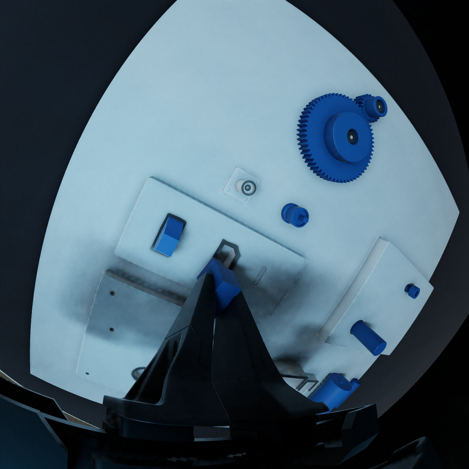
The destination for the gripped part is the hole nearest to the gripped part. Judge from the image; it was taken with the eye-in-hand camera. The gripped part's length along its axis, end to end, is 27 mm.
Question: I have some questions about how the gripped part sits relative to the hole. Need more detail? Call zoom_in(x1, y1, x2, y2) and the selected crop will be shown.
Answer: zoom_in(150, 210, 250, 310)
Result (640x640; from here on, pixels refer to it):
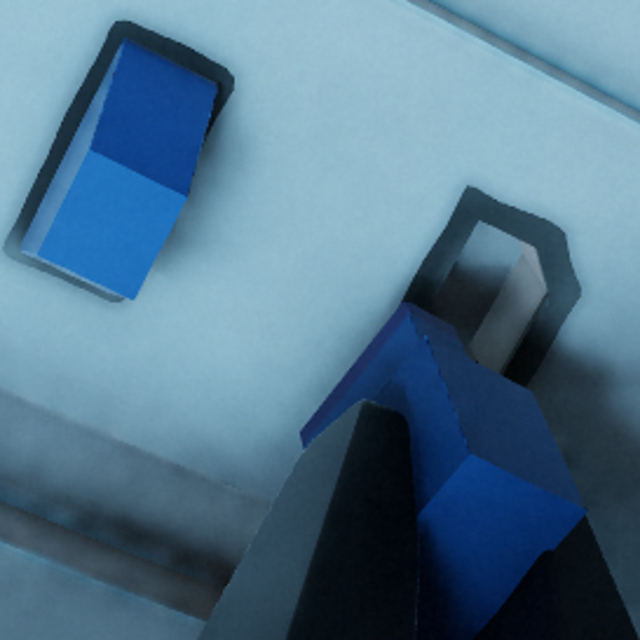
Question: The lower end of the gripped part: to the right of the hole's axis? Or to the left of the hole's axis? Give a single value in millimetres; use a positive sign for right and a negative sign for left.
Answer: -10.1
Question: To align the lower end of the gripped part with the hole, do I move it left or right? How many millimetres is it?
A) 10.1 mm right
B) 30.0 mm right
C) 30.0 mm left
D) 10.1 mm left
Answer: A
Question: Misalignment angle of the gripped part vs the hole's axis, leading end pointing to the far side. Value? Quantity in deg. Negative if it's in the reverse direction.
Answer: -9.3
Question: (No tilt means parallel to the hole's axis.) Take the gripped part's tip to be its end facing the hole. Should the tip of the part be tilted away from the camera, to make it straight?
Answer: Yes
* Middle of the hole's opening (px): (476, 324)
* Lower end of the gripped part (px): (384, 385)
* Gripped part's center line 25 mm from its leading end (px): (442, 564)
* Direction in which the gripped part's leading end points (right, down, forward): [-0.26, -0.43, 0.86]
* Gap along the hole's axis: 6.9 mm
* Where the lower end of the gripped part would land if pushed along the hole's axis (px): (374, 354)
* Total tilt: 9.4°
